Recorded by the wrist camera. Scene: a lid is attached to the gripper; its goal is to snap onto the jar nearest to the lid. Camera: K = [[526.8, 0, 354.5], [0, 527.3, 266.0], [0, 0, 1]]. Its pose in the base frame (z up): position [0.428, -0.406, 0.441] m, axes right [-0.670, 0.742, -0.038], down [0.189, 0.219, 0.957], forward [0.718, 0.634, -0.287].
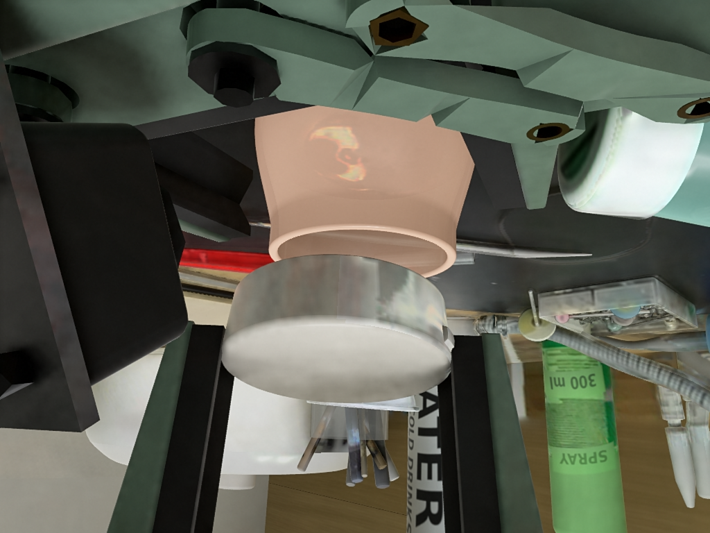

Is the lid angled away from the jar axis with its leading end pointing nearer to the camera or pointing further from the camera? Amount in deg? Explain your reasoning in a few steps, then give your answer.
If it were straight, the lid would be seen about 78° from end-on
It's seen about 64° from end-on
Its back end leans 78 - 64 = 14° nearer to the camera, so its leading end points further from the camera
Answer: 14° further

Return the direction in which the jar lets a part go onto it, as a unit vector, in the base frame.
[0.00, 0.00, -1.00]

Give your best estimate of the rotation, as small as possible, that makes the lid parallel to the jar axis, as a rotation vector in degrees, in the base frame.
[-9, 11, 0]

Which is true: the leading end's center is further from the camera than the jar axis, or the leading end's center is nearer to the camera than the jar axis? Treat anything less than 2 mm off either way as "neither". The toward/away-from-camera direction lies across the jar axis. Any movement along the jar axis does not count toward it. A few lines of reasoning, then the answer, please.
Leading end at (339, 308), jar at (362, 260)
Gap along the axis ≈ 12.2 mm
Pushed straight on, it lands at (341, 265)
Its miss has a component of 6.0 px further from the camera
Scale that way ≈ 1.08 px/mm
Offset = 6.0 / 1.08 = 5.6 mm
Answer: Further

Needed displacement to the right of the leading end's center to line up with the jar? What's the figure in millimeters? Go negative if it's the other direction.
5.5

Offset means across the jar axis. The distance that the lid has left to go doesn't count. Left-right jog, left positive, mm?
-5.5 mm
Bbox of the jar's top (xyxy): [268, 227, 456, 283]
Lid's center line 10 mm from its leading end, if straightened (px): (337, 345)
